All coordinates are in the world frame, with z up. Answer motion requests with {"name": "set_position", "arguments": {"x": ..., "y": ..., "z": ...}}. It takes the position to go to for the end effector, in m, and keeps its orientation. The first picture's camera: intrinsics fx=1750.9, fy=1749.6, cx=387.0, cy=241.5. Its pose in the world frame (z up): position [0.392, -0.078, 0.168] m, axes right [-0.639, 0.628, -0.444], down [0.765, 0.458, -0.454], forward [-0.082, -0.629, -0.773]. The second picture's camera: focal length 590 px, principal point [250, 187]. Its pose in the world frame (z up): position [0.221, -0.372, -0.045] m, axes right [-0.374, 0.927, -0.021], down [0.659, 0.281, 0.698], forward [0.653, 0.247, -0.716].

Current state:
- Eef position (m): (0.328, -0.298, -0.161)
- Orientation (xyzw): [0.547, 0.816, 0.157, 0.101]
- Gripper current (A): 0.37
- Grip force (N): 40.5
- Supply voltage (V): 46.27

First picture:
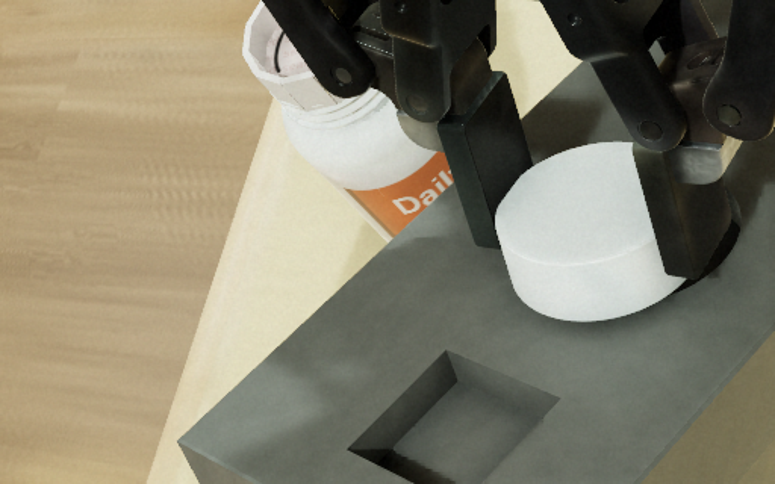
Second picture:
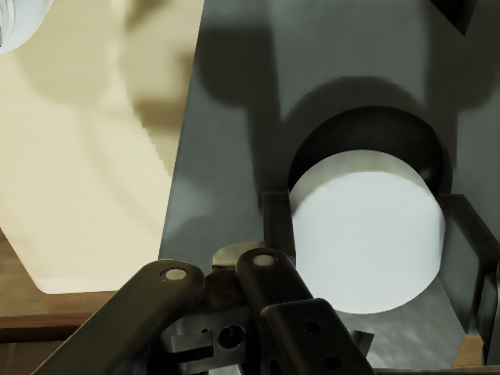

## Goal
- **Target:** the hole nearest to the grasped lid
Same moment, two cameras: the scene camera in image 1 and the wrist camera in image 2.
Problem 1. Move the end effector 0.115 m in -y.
{"name": "set_position", "arguments": {"x": 0.328, "y": -0.413, "z": -0.161}}

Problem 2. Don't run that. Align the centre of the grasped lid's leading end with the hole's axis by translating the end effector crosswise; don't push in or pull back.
{"name": "set_position", "arguments": {"x": 0.318, "y": -0.299, "z": -0.165}}

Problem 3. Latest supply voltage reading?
46.27 V
